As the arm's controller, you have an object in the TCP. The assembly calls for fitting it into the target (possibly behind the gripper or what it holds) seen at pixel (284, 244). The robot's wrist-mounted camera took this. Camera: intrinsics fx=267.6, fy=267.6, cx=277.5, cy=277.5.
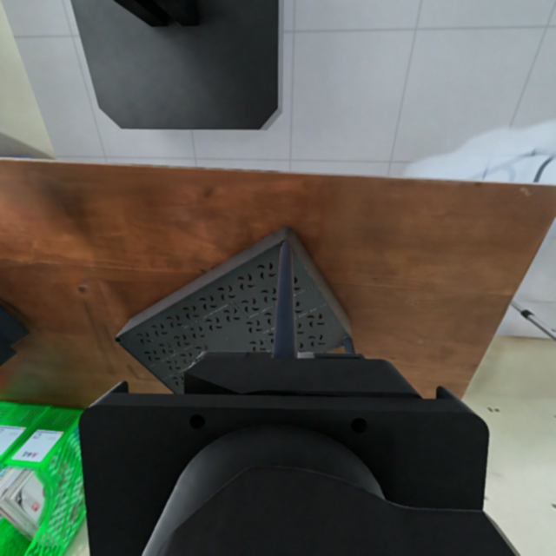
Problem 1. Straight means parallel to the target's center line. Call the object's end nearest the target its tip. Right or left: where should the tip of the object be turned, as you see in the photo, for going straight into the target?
right
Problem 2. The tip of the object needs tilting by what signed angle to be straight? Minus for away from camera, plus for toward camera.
+3°
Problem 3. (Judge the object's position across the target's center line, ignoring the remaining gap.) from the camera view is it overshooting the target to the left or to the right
to the right
